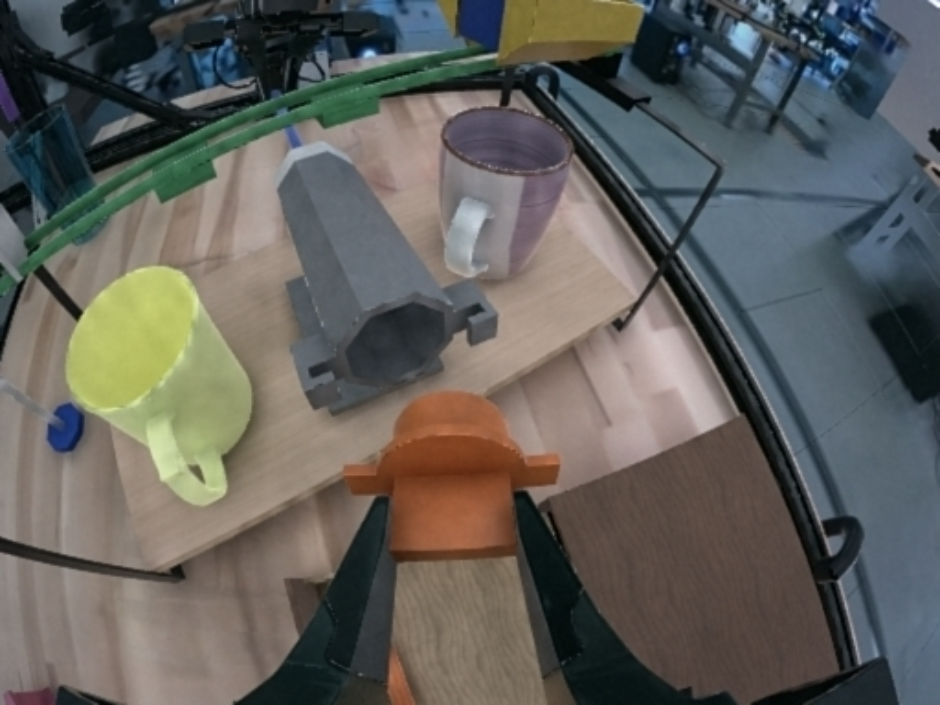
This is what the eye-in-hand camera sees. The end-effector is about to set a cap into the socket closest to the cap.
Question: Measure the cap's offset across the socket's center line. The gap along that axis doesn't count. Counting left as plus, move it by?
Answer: 2 mm
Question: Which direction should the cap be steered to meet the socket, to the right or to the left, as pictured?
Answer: It should be steered to the left.
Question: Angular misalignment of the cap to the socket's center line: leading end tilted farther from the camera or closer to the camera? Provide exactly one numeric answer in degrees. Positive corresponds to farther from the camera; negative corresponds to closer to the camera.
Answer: 20
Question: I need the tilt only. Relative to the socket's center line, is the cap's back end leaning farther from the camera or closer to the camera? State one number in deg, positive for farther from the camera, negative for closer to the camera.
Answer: -20
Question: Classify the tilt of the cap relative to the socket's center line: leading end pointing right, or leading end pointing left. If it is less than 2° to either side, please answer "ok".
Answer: Right
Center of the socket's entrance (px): (397, 345)
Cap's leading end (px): (450, 428)
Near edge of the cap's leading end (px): (437, 389)
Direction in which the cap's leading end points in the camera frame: [-0.05, -0.63, 0.78]
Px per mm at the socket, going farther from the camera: 1.6
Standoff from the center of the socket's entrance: 41 mm
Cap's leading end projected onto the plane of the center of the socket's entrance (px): (403, 343)
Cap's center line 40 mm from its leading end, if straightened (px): (511, 531)
